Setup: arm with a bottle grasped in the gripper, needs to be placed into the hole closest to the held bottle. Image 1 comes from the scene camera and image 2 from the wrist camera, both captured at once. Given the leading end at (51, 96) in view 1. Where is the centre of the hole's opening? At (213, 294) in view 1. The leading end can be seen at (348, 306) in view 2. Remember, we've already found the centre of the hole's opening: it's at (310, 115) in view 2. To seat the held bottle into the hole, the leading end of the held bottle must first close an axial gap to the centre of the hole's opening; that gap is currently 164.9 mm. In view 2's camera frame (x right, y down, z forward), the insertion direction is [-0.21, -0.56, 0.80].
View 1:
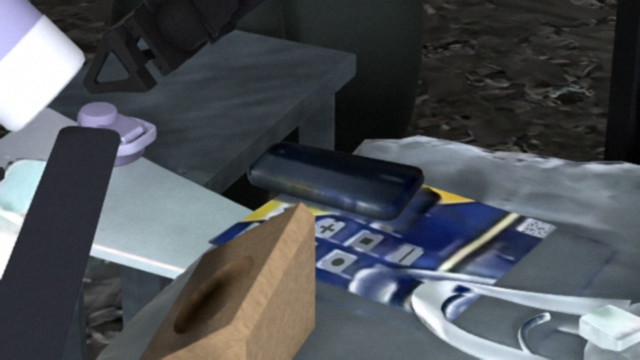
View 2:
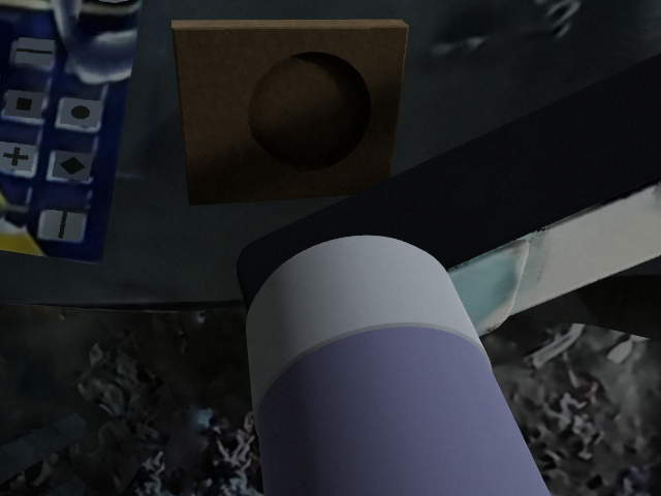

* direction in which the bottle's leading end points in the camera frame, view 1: [0.70, 0.68, 0.20]
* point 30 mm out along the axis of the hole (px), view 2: (321, 137)
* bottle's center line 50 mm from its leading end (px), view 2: (384, 439)
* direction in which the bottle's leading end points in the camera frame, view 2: [-0.18, -0.65, 0.74]
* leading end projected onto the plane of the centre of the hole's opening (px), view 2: (277, 116)
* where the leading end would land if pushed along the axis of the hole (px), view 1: (224, 276)

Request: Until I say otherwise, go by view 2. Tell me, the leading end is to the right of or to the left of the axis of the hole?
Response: left

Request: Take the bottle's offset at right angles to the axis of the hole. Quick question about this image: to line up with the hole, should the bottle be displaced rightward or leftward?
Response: It should be displaced rightward.

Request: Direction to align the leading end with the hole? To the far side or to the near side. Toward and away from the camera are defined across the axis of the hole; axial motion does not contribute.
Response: far side

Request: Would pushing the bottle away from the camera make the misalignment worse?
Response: No

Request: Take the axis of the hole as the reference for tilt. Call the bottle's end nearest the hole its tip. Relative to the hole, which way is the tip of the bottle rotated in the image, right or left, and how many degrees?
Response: Right, 4 degrees

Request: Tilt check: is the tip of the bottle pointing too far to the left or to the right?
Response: right

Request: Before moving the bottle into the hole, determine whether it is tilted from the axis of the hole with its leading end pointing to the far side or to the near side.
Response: near side

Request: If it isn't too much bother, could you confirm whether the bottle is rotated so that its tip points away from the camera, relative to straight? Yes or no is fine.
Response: No
